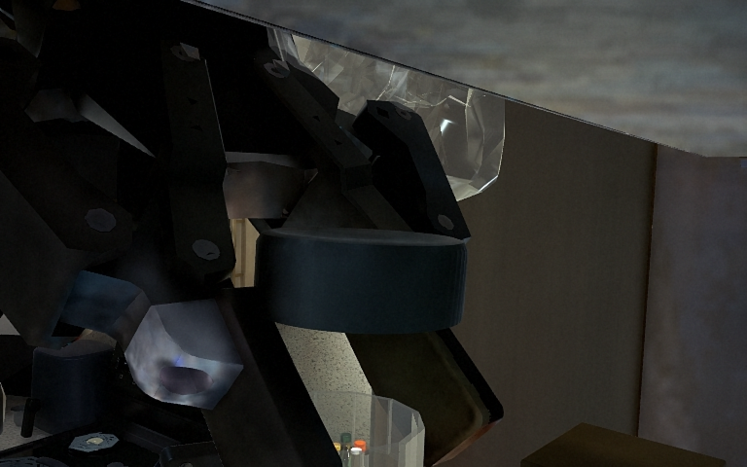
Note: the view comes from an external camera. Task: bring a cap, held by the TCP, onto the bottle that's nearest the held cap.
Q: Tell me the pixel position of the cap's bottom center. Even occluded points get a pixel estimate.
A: [358, 312]

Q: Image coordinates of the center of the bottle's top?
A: [335, 417]

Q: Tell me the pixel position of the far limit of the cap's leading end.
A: [357, 294]

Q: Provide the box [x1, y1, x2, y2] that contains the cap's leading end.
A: [252, 294, 462, 336]

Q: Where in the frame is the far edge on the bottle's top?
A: [337, 390]

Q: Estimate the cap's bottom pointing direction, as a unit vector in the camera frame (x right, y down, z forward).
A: [-0.05, 1.00, 0.07]

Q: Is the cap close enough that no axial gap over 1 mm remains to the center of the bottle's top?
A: no

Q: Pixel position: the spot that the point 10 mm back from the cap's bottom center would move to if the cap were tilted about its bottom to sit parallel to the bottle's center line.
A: [360, 261]

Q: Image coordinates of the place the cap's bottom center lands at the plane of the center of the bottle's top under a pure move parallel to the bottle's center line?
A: [353, 417]

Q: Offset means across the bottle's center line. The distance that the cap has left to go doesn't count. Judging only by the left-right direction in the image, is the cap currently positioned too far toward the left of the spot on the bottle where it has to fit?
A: No

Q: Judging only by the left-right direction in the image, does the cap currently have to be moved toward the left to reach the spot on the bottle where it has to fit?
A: Yes

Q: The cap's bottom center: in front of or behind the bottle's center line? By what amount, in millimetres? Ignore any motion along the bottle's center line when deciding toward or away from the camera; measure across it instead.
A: 0.4 mm behind
